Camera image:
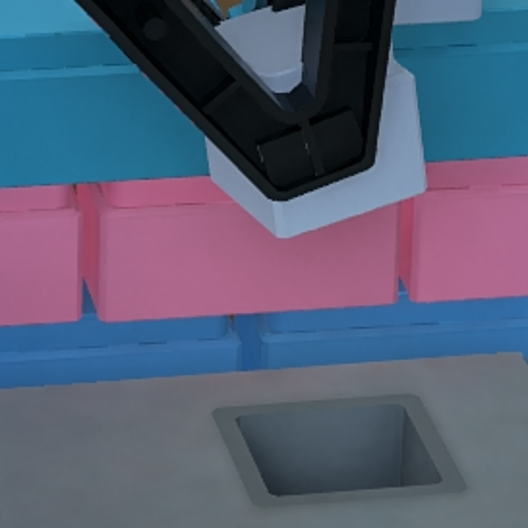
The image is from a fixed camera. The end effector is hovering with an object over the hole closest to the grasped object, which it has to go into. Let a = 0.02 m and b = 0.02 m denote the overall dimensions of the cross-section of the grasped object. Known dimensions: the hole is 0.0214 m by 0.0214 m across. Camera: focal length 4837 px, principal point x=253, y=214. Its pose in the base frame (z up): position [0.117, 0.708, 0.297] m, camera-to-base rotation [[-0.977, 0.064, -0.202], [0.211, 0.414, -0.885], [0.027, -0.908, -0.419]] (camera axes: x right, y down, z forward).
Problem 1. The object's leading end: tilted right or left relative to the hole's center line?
Right
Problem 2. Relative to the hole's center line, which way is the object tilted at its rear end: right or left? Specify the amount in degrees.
Left, 8 degrees
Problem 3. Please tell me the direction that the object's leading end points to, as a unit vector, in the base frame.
[-0.15, -0.02, -0.99]
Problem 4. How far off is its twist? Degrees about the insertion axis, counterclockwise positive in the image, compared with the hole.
+13
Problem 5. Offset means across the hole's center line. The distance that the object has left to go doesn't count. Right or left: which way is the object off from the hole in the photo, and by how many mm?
Left, 3 mm
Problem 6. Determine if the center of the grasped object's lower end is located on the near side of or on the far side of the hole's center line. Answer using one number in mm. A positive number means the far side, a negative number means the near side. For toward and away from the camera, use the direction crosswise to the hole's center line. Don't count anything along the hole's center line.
6
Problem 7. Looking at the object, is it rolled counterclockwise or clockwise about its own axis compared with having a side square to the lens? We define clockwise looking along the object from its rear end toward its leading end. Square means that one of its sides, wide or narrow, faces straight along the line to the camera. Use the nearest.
Counterclockwise
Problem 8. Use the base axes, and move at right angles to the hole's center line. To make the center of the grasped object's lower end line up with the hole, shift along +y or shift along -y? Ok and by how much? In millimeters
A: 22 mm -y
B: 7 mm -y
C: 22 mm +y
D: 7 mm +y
D
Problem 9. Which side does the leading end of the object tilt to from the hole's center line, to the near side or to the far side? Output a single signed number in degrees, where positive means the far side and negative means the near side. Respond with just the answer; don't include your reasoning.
3
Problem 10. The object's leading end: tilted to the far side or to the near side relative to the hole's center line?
Far side
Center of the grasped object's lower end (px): x=318, y=185
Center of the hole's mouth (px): x=337, y=449
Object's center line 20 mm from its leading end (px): x=299, y=36
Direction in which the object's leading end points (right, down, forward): [0.12, 0.88, 0.46]
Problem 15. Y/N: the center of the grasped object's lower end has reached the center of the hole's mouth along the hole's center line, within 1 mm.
No
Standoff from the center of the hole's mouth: 32 mm
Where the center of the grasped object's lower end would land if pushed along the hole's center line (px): x=310, y=424
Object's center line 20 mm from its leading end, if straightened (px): x=324, y=31
